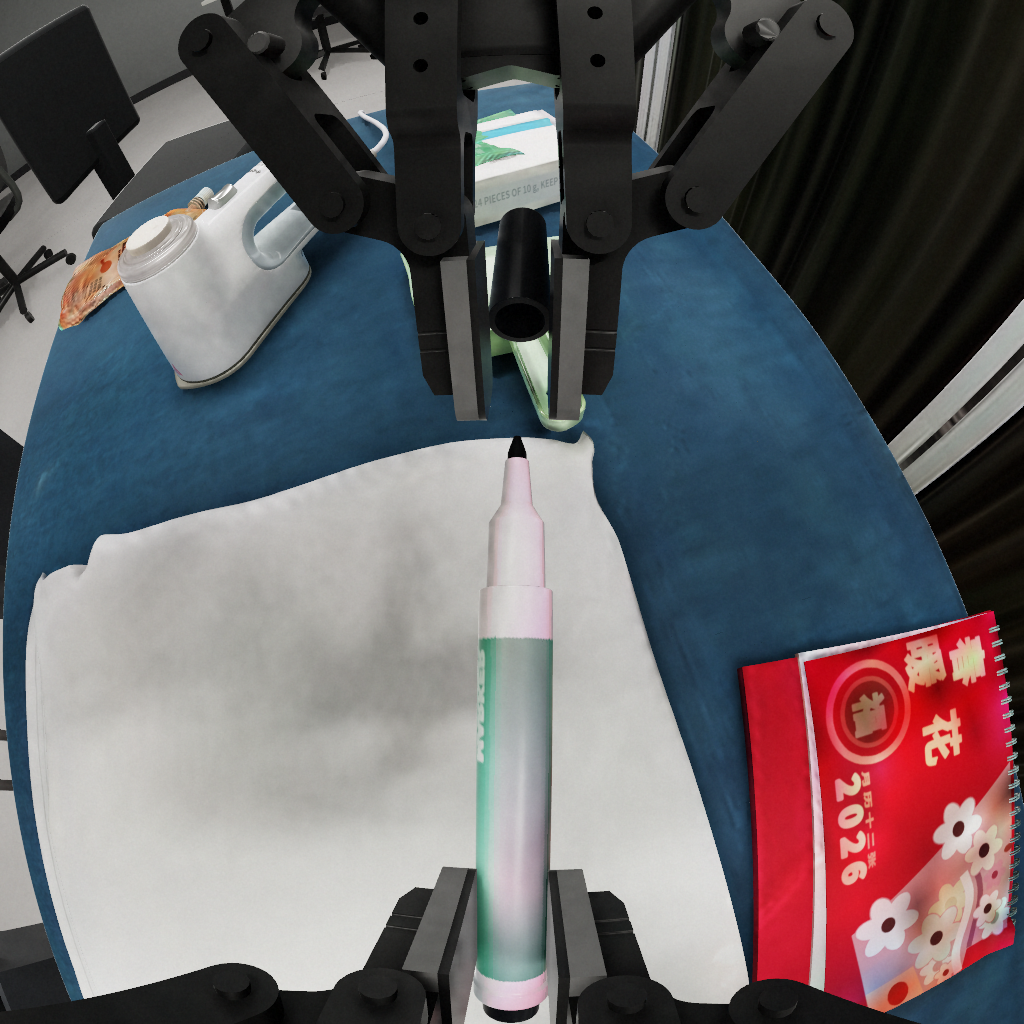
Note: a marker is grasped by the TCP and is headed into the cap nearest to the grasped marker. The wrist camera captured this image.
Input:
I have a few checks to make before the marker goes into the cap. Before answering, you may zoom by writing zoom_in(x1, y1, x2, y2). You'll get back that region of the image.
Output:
zoom_in(400, 150, 790, 540)
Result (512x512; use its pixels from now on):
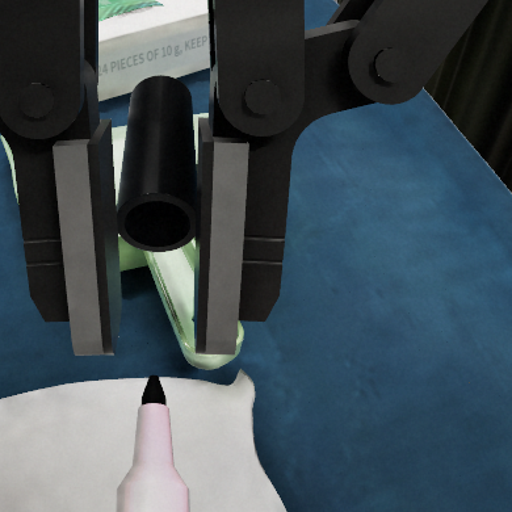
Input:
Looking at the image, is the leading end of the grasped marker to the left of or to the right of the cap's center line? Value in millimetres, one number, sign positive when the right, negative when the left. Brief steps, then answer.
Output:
Leading end at (153, 376), cap at (157, 224)
Gap along the axis ≈ 31.1 mm
Pushed straight in, it lands at (157, 243)
Its miss has a component of 1.1 px to the right
Scale that way ≈ 5.25 px/mm
Offset = 1.1 / 5.25 = 0.2 mm
=> 0.2
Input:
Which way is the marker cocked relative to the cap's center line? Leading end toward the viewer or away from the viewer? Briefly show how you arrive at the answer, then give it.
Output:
Leading end at (153, 376)
20 mm back along its center line: (152, 491)
If it were straight, that would be at (150, 485)
The difference has a component of 6.0 px away from the viewer
At about 2.52 px/mm, that's 6.0 / 2.52 = 2.4 mm
Its rear end leans asin(2.4 / 20) = 7° that way, so its leading end points toward the viewer
=> toward
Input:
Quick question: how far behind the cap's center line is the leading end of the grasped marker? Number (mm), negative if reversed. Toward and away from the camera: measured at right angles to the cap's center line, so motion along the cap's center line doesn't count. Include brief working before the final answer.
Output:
Leading end at (153, 376), cap at (157, 224)
Gap along the axis ≈ 31.1 mm
Pushed straight in, it lands at (157, 243)
Its miss has a component of 18.7 px away from the viewer
Scale that way ≈ 3.6 px/mm
Offset = 18.7 / 3.6 = 5.2 mm
=> 5.2
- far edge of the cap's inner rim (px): (156, 247)
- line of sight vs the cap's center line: 45 degrees
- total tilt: 7 degrees
